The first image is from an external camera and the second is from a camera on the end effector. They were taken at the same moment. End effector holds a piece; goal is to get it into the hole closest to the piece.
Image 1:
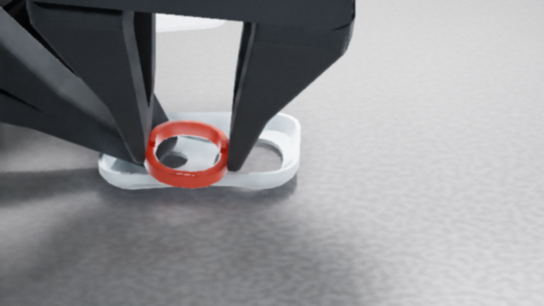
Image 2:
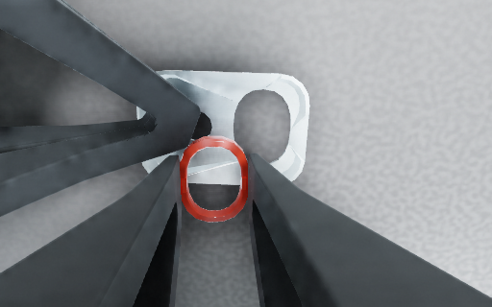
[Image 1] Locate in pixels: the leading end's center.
(187, 159)

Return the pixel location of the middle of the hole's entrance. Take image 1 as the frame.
(201, 143)

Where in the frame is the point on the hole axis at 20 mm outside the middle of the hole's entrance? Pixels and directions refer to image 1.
(197, 76)

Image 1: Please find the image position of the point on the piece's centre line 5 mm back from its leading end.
(188, 142)

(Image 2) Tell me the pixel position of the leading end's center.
(214, 177)

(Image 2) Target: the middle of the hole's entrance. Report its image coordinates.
(222, 131)

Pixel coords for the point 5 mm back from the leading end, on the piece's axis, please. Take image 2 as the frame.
(214, 184)

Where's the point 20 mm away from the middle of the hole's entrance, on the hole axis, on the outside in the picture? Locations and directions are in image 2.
(215, 150)

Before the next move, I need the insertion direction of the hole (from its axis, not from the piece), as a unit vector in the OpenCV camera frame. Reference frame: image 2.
[0.02, -0.31, 0.95]

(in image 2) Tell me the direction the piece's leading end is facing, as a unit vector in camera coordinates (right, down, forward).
[-0.10, -0.35, 0.93]

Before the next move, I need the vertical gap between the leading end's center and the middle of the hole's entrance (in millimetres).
3.1

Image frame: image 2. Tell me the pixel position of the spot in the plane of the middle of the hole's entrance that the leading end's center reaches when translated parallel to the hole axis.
(215, 174)

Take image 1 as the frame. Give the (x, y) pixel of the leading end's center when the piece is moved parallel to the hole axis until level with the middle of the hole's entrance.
(187, 169)

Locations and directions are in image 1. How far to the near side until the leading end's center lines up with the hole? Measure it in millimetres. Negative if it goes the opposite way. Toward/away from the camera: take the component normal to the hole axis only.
-14.3

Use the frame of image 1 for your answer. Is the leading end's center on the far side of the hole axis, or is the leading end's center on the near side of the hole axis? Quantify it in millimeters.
14.3 mm to the near side

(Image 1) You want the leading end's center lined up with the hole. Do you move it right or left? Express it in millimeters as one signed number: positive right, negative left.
3.9

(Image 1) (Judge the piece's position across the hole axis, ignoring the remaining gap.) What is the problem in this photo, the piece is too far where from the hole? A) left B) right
A

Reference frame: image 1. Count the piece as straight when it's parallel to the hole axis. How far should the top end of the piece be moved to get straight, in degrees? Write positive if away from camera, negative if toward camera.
+3.2°

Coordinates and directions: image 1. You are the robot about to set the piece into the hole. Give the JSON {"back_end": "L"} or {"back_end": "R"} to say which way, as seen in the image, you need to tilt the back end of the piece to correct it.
{"back_end": "L"}

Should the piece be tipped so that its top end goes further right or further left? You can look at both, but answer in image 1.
left
